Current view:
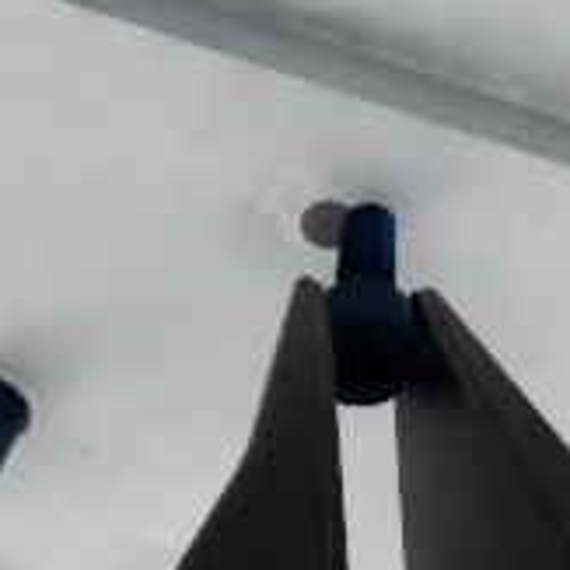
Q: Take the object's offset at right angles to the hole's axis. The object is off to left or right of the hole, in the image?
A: Right
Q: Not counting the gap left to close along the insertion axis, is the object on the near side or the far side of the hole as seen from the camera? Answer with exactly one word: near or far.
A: near
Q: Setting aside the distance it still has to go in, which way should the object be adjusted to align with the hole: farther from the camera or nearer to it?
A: Farther
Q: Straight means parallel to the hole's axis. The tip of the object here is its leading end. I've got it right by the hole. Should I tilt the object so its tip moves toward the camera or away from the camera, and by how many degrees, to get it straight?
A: Tip toward the camera, 5°
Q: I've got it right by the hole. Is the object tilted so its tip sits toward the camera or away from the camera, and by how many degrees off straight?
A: Tip away from the camera, 5°
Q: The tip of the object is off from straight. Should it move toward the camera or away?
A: toward
